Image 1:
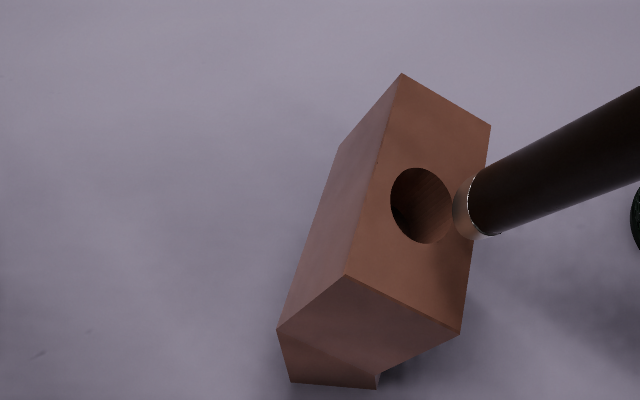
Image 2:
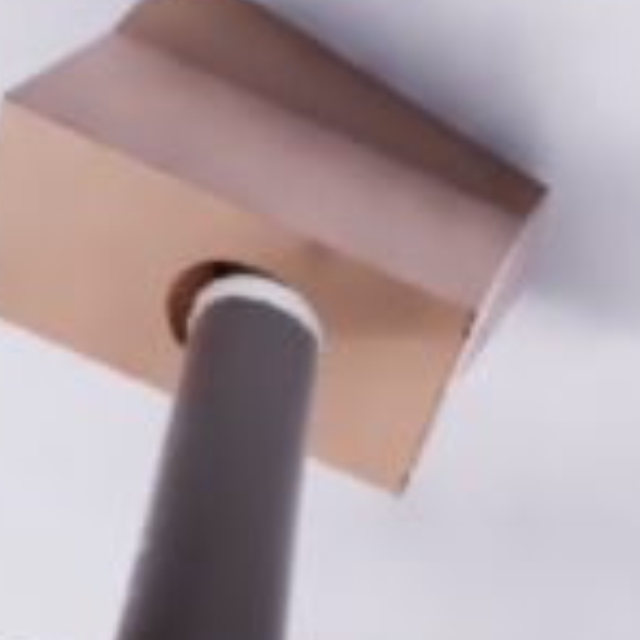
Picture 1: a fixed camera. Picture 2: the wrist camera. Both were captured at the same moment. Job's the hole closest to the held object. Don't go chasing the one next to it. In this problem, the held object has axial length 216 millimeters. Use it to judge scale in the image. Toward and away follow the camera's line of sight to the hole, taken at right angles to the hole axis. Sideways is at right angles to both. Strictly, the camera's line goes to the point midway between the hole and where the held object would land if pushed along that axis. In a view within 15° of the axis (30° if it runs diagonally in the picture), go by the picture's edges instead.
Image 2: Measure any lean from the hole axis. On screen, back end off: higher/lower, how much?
Lower, 5°
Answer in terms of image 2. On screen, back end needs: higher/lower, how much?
Higher, 5°
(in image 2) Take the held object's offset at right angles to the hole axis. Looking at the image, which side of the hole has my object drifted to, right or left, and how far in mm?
Right, 6.7 mm
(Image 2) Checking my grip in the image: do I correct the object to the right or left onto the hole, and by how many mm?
Left, 6.7 mm
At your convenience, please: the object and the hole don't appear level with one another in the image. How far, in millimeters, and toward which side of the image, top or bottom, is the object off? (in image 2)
Toward the top, 6.6 mm
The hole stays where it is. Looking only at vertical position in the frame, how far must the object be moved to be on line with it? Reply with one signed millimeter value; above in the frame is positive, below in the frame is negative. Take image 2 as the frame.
-6.6 mm
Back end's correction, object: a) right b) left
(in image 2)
b
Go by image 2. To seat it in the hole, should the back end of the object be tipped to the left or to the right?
left
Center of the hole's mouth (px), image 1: (422, 204)
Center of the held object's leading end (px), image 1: (471, 209)
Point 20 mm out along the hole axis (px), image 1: (465, 169)
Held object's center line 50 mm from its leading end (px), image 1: (620, 142)
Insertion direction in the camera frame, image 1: [-0.42, 0.45, 0.79]
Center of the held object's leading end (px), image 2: (260, 317)
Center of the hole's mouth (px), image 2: (243, 328)
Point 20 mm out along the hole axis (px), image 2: (202, 377)
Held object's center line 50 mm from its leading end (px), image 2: (227, 494)
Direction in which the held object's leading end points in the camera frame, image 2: [-0.06, -0.55, 0.84]
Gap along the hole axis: 11.8 mm
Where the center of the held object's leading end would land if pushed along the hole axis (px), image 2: (283, 289)
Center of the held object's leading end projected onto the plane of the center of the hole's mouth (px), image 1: (445, 228)
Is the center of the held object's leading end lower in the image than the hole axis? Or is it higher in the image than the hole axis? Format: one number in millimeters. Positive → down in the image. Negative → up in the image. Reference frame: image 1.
9.3
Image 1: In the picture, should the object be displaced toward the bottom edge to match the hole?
No
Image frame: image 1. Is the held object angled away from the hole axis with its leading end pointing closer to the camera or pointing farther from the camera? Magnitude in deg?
Farther, 11°
